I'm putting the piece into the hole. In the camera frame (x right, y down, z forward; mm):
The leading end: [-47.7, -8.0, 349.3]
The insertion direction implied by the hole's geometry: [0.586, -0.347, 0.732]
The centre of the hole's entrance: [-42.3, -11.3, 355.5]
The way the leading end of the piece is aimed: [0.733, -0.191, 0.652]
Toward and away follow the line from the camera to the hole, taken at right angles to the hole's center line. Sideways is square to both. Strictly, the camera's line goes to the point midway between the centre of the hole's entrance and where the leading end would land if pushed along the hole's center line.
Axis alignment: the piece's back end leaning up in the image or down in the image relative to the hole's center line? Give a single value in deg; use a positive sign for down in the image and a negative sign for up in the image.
-11
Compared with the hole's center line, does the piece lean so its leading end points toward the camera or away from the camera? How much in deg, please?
Toward, 7 degrees
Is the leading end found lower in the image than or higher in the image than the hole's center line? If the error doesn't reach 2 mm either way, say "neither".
neither
